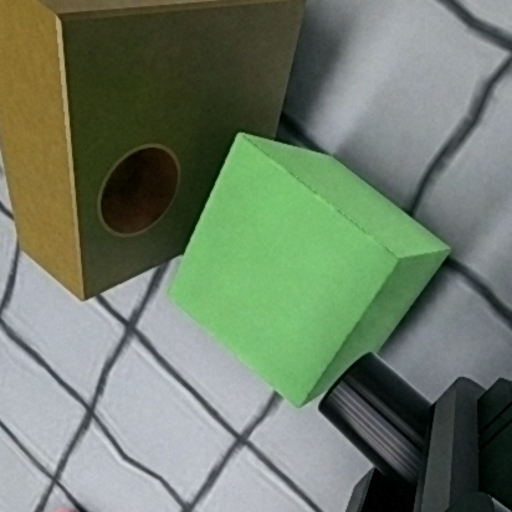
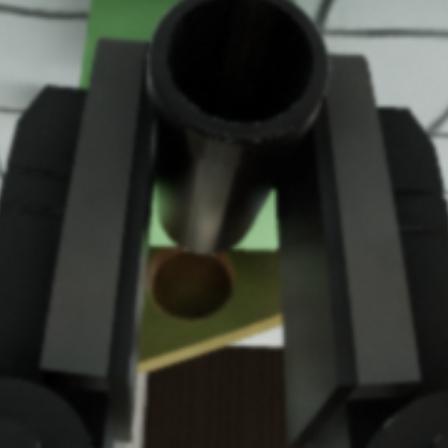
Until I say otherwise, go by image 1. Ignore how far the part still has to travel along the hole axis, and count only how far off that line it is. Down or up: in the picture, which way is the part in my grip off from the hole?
down
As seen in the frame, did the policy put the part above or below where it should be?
Below
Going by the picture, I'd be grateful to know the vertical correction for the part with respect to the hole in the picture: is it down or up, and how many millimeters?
Up, 3.2 mm
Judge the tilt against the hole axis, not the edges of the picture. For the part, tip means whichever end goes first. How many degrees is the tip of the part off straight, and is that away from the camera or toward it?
2°, toward the camera
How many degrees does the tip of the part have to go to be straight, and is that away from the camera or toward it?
2°, away from the camera
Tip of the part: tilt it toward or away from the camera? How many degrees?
Away, 2°
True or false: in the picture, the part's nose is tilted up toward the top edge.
True
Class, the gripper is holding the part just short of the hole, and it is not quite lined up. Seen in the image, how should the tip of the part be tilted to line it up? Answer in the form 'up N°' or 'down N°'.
down 4°
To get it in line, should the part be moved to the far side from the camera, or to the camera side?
To the camera side, 1.1 mm.
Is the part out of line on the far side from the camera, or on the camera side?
On the far side from the camera, 1.1 mm.
